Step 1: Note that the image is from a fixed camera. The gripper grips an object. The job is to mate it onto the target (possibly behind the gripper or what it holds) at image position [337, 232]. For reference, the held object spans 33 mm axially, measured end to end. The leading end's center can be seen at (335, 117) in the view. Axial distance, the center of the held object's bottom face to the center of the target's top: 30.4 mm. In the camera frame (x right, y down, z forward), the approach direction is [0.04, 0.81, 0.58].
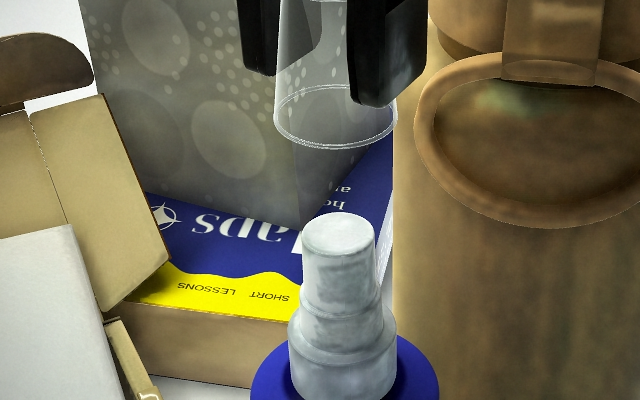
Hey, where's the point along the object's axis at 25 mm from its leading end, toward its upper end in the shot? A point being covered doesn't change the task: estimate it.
(334, 11)

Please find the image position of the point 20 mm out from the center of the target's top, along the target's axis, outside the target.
(335, 162)

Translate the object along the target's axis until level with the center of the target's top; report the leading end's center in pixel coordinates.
(339, 226)

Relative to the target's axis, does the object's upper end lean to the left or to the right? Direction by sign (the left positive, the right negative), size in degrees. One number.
-1

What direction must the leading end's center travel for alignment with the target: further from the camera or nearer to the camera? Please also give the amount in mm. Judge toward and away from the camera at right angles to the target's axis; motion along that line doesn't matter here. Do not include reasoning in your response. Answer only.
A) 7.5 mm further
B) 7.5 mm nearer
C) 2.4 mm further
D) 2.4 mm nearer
D

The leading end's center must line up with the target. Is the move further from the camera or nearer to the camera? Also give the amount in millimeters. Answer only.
nearer, 2.4 mm

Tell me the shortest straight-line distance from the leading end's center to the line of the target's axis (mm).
2.5 mm
